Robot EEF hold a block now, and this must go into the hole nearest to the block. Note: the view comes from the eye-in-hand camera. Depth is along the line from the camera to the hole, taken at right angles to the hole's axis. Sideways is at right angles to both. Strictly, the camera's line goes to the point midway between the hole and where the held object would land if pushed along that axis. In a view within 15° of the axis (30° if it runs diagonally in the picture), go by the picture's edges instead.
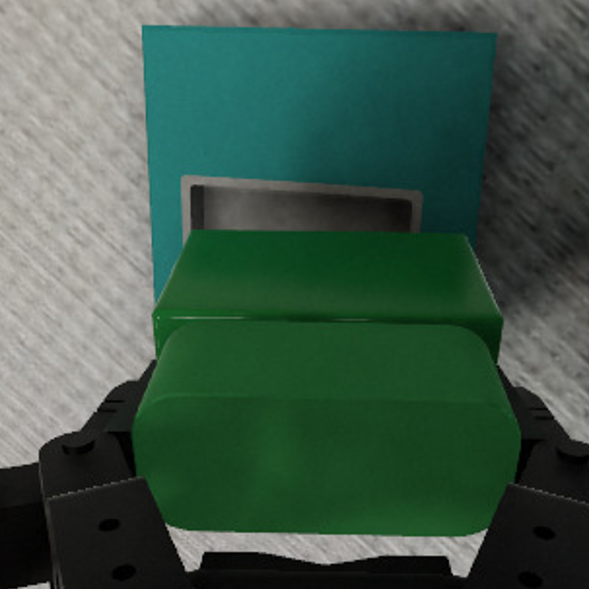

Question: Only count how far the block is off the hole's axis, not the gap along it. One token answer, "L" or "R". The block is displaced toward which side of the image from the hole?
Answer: R
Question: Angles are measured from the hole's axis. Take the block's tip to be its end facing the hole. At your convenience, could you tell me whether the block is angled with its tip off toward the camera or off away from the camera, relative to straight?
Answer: Toward
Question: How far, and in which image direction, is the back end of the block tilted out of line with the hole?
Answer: 13° to the right
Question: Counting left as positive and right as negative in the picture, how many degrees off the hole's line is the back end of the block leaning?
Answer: -13°
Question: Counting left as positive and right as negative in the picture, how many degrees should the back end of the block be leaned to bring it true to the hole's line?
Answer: 13°
